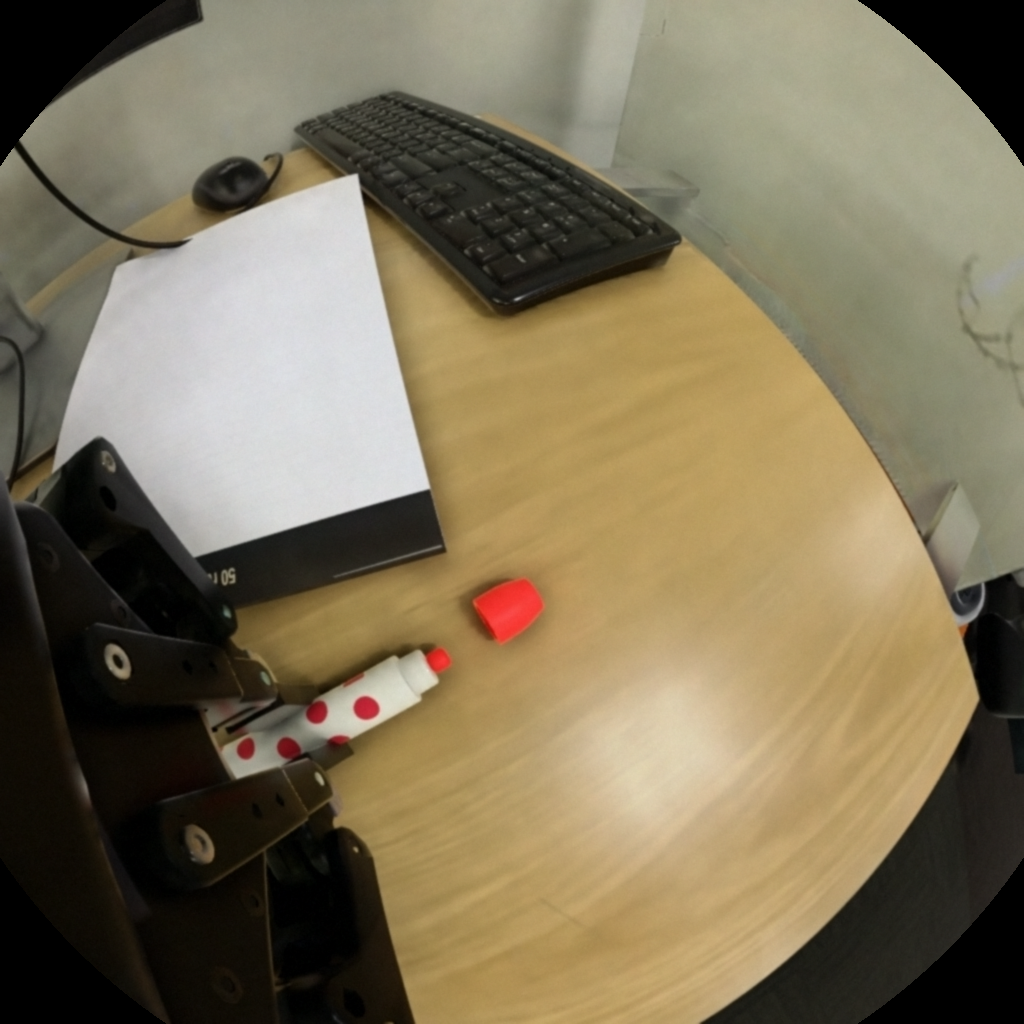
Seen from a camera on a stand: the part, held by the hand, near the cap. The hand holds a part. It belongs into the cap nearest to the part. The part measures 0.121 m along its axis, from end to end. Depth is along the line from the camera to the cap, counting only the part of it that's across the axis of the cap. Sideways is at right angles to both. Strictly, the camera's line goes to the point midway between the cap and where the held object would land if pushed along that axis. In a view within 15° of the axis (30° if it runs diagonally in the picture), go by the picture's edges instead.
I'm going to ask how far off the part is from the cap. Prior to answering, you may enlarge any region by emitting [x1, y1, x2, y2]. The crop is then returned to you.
[290, 520, 550, 780]
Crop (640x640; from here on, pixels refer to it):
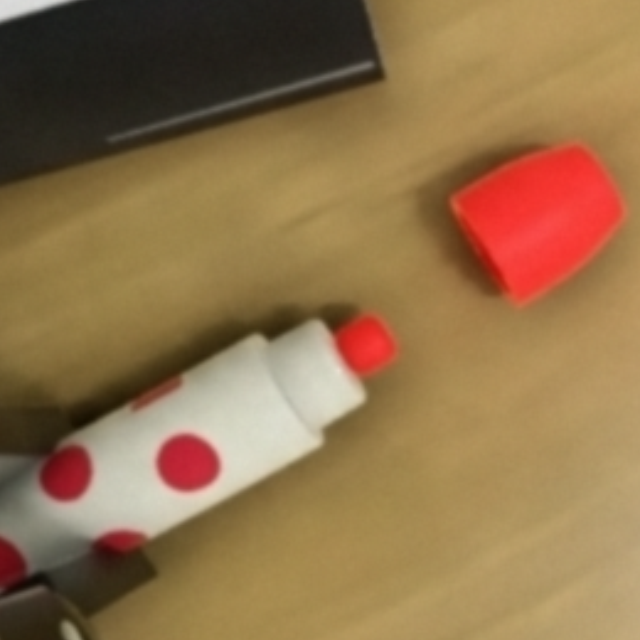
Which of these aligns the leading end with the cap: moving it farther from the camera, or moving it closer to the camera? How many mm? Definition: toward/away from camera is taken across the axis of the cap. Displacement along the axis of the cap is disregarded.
Hard to tell from this view: probably between 8.0 mm closer and 8.0 mm farther. A closer look or another angle would help.
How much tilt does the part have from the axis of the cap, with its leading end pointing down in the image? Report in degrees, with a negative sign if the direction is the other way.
0
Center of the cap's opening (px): [484, 252]
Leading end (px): [388, 331]
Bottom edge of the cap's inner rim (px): [510, 294]
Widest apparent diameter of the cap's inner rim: 98 px
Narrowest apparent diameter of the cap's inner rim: 8 px
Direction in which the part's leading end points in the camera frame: [0.84, -0.48, 0.27]
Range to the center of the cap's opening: 14.2 cm
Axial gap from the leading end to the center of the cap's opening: 16.5 mm
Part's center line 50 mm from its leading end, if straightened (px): [74, 506]
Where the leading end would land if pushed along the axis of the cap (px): [494, 267]
